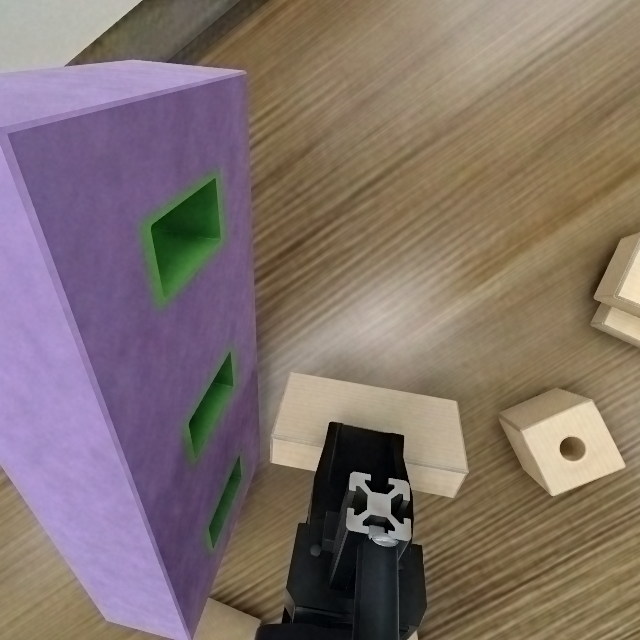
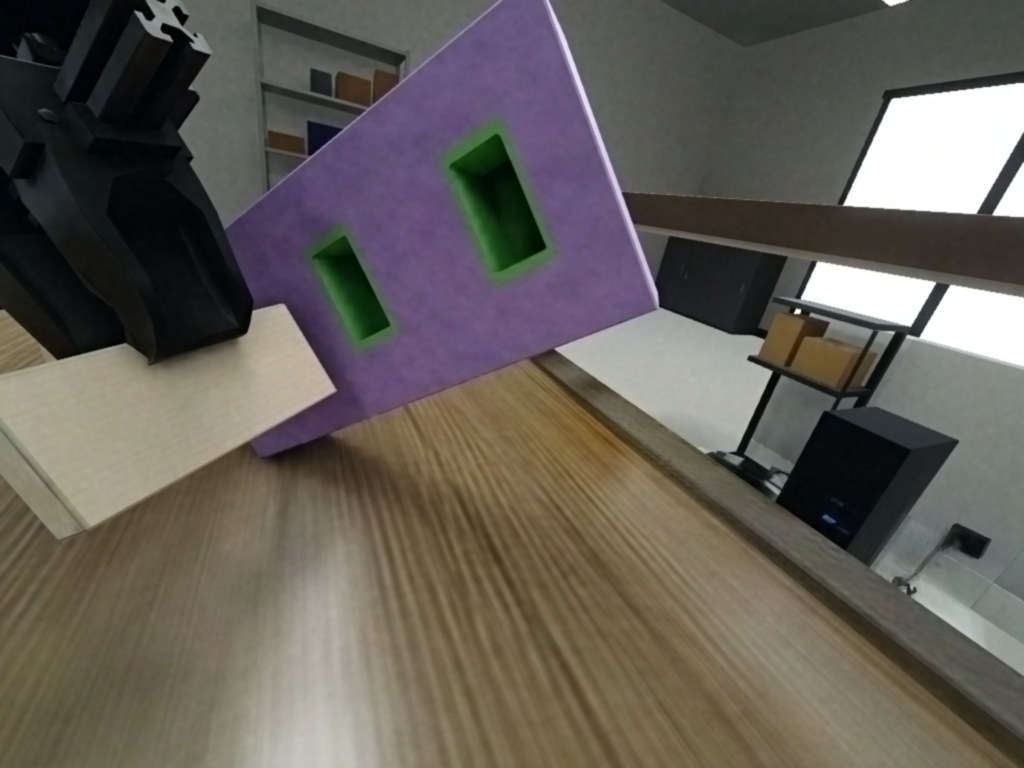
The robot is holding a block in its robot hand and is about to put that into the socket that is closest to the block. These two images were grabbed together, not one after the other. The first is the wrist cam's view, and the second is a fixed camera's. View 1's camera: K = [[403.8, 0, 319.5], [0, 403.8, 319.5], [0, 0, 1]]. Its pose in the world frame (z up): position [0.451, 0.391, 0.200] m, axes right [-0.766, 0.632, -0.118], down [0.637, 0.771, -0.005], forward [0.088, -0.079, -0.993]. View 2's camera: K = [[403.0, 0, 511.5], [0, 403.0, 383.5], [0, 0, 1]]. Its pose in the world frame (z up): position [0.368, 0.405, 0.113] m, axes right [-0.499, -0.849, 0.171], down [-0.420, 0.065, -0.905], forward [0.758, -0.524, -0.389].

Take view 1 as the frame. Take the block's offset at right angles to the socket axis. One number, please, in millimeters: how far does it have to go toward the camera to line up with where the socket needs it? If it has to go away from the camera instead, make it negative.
+19 mm
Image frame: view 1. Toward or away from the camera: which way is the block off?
Away from the camera
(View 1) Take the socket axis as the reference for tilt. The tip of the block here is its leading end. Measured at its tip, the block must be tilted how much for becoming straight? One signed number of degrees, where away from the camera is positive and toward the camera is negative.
+4°
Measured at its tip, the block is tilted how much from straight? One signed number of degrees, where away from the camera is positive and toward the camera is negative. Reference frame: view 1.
-4°
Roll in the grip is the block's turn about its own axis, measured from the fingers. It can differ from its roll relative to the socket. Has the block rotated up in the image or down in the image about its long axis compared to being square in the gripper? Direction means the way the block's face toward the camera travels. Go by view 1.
up
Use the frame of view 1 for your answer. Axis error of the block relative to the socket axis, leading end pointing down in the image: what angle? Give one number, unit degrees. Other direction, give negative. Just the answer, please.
1
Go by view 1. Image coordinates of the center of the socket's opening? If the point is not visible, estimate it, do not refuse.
(214, 402)
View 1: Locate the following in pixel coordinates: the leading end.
(279, 415)
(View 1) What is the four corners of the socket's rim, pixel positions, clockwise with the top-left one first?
(230, 350), (233, 386), (195, 460), (188, 422)
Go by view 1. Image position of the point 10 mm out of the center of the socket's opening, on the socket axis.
(245, 408)
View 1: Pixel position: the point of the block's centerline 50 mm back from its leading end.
(423, 441)
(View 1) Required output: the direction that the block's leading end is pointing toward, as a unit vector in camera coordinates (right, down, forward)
[-0.98, -0.17, 0.05]
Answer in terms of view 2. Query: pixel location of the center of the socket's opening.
(350, 291)
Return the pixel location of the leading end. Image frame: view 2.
(297, 356)
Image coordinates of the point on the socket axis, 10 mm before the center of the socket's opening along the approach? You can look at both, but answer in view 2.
(327, 295)
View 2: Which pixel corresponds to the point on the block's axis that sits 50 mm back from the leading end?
(93, 438)
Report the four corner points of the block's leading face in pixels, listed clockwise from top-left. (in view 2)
(255, 321), (285, 301), (338, 390), (307, 404)
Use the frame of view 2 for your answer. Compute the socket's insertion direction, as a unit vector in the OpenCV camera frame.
[0.32, -0.32, 0.89]
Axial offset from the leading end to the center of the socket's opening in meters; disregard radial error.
0.017 m
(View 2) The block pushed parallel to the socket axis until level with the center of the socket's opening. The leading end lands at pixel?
(337, 342)
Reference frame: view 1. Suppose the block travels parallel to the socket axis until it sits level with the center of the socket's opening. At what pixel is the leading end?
(231, 405)
